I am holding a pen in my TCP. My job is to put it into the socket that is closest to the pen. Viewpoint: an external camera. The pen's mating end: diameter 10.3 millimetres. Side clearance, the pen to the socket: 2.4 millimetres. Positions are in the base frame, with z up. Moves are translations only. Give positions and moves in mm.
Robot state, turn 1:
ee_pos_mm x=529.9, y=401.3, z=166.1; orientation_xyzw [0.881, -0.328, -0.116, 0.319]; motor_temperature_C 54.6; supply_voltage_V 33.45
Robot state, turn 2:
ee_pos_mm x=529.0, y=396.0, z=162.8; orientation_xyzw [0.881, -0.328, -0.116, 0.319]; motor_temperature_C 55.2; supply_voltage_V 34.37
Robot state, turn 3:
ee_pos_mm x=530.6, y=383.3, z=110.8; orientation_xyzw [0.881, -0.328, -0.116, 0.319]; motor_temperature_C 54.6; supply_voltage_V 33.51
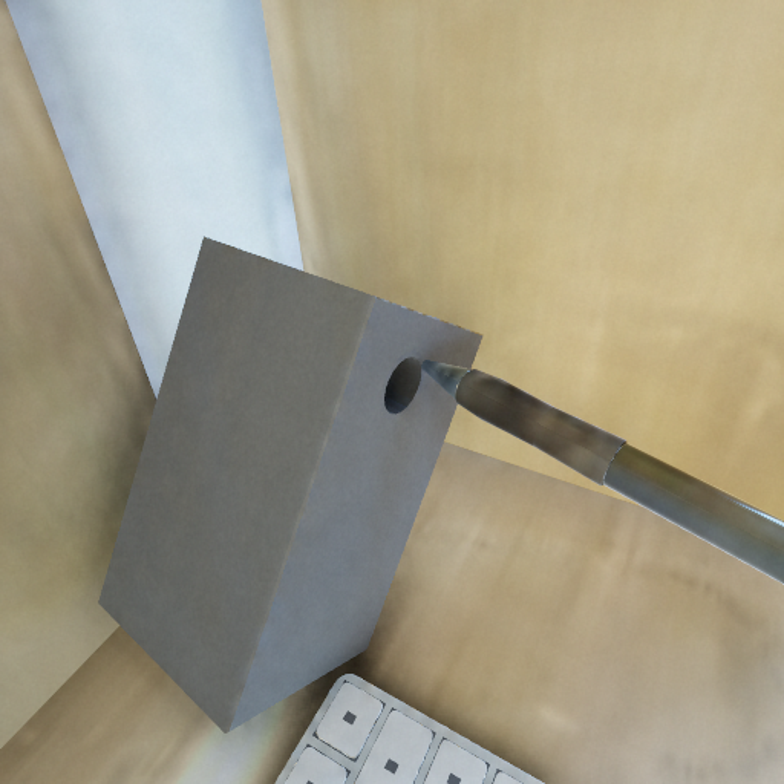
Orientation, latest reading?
[0.881, -0.328, -0.116, 0.319]
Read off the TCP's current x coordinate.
530.6 mm
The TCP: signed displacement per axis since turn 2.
x=1.6, y=-12.7, z=-52.0
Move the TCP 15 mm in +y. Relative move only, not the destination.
x=0.0, y=15.0, z=0.0
